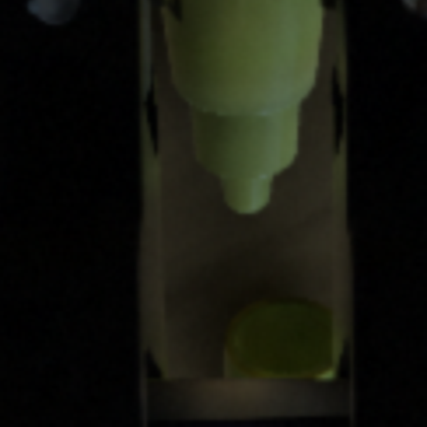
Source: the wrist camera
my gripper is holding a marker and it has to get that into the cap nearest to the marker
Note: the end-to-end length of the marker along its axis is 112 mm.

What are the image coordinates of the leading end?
[247, 212]

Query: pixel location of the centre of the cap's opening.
[286, 337]

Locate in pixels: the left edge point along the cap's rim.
[235, 338]

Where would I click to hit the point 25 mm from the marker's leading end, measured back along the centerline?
[243, 32]

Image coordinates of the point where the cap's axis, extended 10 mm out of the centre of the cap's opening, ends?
[285, 277]

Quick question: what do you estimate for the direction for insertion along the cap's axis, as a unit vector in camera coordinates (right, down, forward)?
[0.02, 0.83, 0.56]

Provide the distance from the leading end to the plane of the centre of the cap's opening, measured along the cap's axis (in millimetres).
20.4 mm

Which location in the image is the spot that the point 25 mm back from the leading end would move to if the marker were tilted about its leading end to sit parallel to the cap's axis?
[241, 33]

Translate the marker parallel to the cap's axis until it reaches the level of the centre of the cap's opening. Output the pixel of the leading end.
[251, 339]

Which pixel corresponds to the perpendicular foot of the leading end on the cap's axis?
[284, 210]

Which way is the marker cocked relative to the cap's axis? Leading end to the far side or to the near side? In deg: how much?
near side, 1°

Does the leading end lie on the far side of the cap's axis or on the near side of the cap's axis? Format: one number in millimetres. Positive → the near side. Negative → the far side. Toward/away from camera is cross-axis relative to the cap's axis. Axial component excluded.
0.2

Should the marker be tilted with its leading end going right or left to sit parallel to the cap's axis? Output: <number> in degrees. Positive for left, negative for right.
-1

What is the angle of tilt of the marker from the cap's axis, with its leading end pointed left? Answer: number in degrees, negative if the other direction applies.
1
